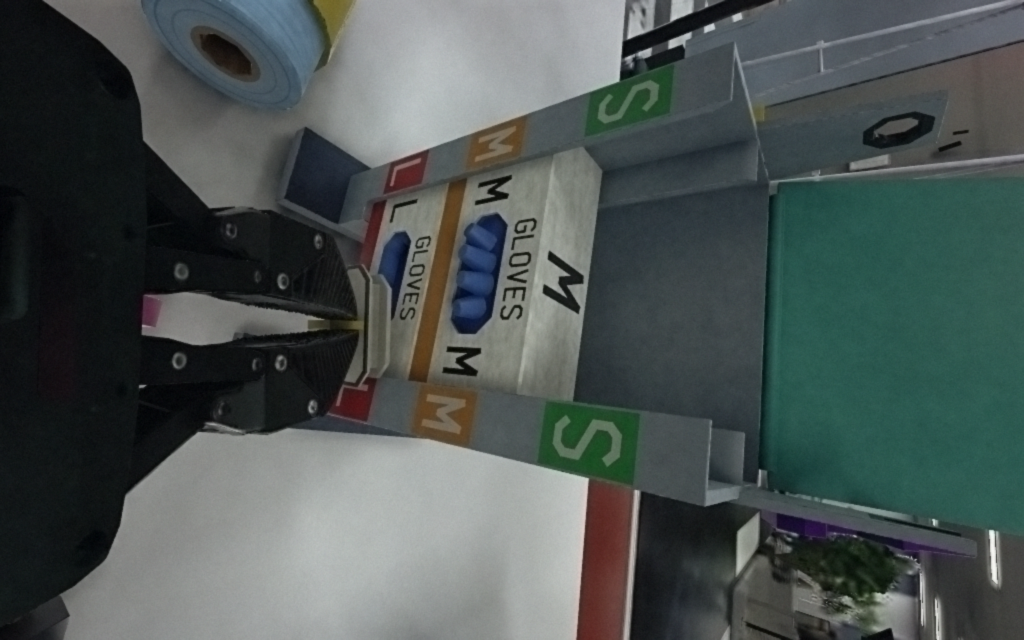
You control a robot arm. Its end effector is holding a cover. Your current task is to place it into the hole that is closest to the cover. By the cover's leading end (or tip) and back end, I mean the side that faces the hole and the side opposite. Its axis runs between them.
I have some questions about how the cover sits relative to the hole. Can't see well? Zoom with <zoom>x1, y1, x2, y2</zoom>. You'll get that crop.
<zoom>230, 180, 600, 550</zoom>
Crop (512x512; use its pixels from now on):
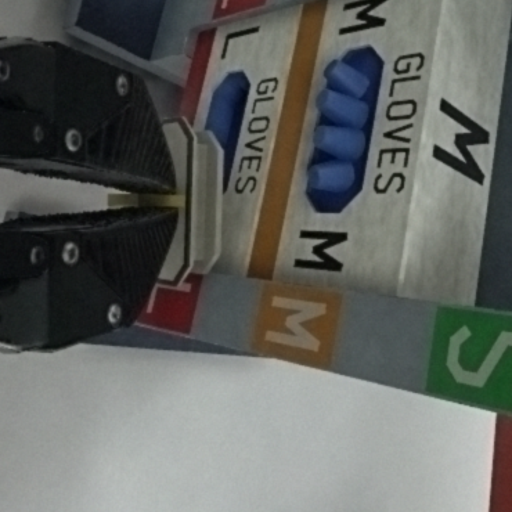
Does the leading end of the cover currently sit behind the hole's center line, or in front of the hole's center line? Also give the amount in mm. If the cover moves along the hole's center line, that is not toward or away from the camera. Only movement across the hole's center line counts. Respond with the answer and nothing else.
In front, 21.4 mm
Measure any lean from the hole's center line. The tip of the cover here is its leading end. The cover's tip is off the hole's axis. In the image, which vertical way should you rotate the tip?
Down
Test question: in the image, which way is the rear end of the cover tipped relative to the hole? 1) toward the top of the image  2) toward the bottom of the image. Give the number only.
2
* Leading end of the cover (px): (201, 202)
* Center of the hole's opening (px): (218, 137)
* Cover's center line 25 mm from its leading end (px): (134, 200)
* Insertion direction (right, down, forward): [0.58, 0.26, 0.77]
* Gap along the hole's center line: 11.1 mm
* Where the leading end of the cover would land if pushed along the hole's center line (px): (226, 209)
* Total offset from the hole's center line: 32.6 mm
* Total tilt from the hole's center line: 13 degrees
